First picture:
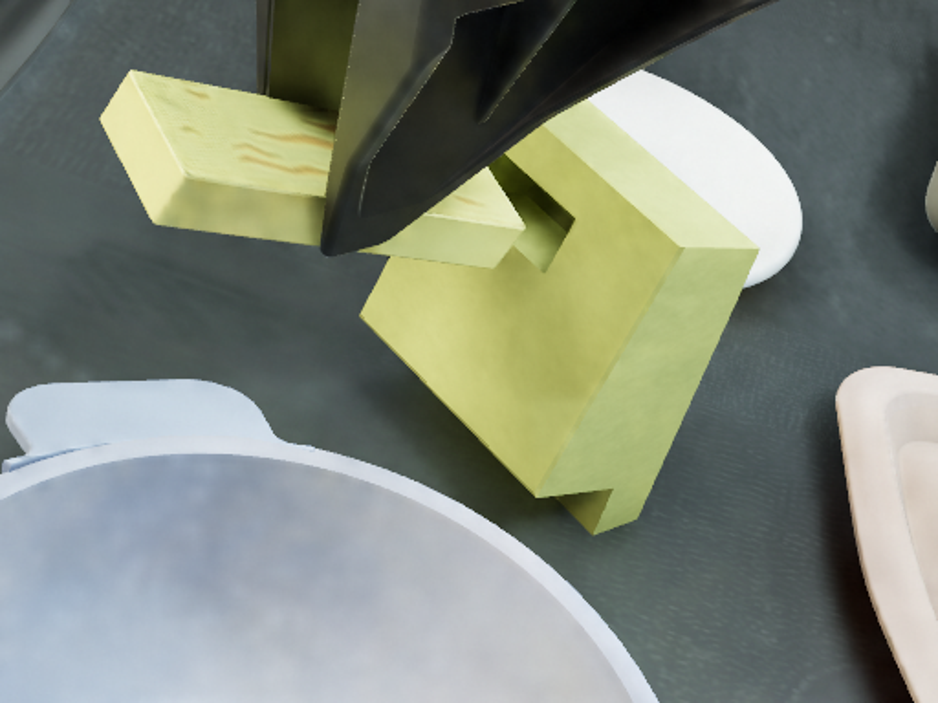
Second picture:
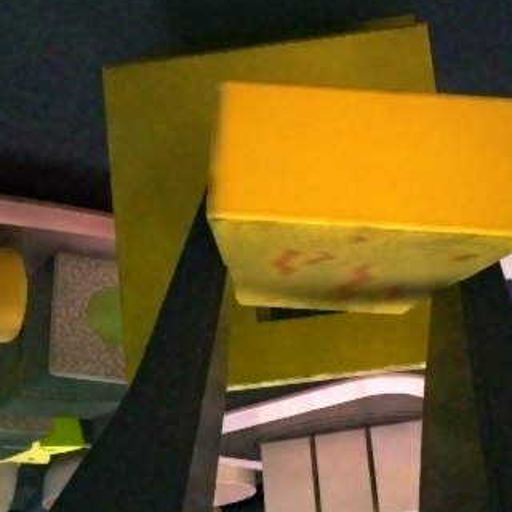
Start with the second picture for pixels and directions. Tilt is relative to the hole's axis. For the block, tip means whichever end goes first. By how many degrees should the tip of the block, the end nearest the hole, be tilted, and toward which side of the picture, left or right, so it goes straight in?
7° to the right

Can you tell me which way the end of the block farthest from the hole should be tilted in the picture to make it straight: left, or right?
Left

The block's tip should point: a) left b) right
b

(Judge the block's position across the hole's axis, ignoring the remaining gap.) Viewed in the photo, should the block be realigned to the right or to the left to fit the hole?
Right

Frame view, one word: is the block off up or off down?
down

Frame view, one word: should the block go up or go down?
up

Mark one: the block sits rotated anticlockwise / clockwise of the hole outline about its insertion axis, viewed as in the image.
clockwise

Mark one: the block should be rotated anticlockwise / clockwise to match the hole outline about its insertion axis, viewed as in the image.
anticlockwise
